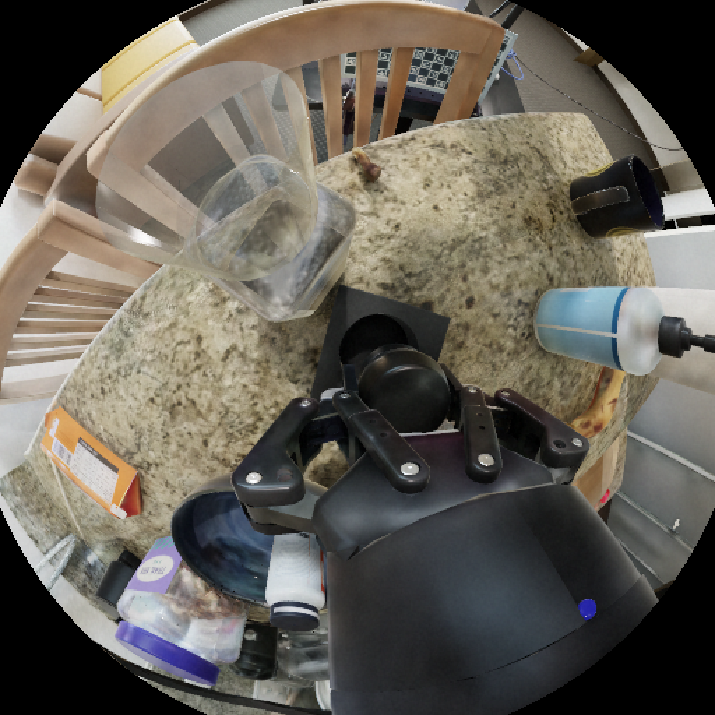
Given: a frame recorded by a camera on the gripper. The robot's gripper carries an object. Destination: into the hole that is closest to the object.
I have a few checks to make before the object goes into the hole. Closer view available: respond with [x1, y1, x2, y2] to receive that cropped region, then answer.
[270, 260, 490, 480]
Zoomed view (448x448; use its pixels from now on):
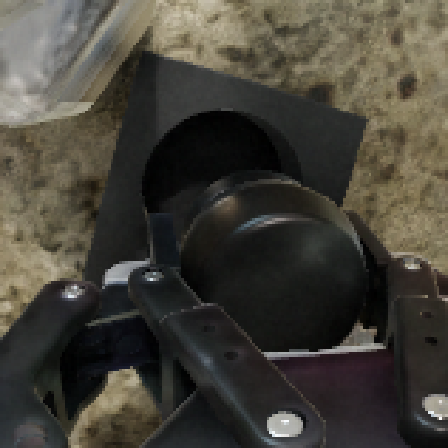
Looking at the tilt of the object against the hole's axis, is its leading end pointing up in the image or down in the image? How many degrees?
up, 6.3°
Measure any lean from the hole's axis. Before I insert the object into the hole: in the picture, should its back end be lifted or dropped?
Lifted
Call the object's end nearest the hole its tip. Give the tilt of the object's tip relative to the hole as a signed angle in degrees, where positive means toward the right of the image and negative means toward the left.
+1.9°
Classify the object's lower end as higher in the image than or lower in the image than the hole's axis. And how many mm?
lower, 15.2 mm
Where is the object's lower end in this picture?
[253, 239]
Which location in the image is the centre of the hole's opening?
[224, 192]
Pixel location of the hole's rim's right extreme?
[303, 191]
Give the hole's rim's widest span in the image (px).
164 px
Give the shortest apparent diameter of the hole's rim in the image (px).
159 px
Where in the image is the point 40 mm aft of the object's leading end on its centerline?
[280, 293]
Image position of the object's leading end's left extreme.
[181, 240]
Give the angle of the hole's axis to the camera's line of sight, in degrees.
13.4°
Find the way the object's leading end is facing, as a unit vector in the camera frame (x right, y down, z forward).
[-0.05, -0.28, 0.96]
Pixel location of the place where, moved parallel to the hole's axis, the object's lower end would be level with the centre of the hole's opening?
[251, 237]
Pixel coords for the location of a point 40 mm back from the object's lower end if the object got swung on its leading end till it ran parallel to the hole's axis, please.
[286, 277]
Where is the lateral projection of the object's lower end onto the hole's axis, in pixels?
[225, 193]
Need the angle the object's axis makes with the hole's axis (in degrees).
6.6°
